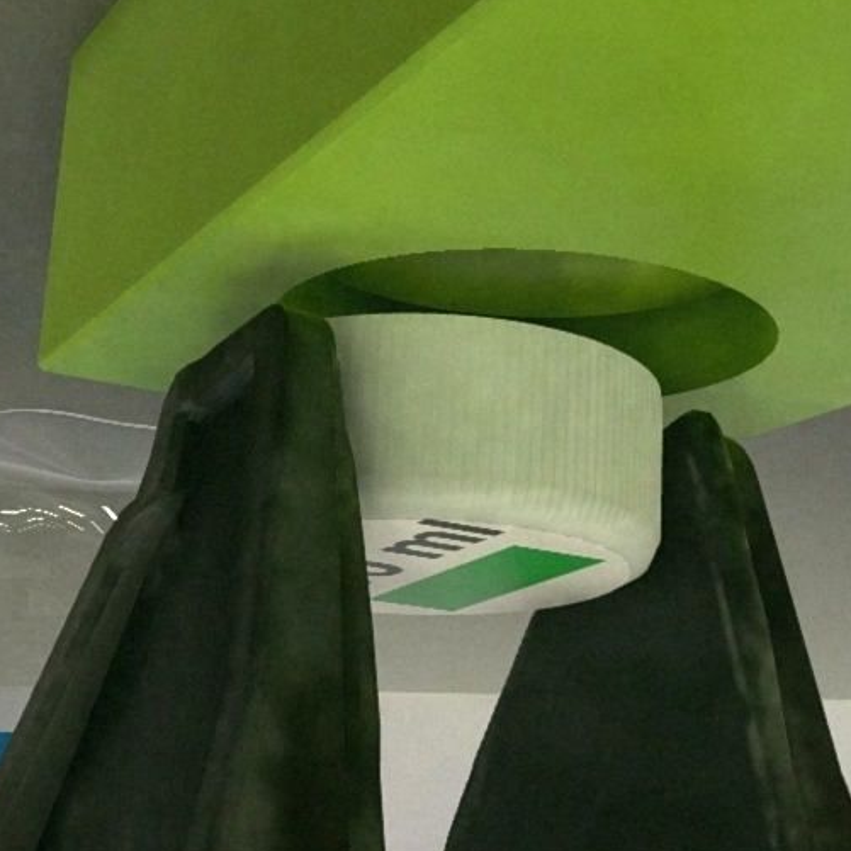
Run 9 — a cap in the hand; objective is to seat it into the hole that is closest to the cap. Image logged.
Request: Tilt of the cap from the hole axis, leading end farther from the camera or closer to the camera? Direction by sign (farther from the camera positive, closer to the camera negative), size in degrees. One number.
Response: 3

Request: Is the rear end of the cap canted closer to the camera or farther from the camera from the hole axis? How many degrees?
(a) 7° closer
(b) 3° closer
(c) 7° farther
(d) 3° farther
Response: b

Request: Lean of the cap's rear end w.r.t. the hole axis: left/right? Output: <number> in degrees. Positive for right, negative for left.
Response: 1
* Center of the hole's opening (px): [523, 337]
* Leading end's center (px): [426, 398]
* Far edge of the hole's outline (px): [515, 404]
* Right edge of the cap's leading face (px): [660, 403]
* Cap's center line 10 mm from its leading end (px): [422, 538]
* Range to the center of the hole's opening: 12.6 cm
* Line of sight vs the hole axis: 72°
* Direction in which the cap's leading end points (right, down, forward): [0.01, -0.94, 0.33]
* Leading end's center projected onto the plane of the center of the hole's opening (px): [429, 333]
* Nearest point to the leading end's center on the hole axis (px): [521, 402]
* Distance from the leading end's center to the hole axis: 6.6 mm
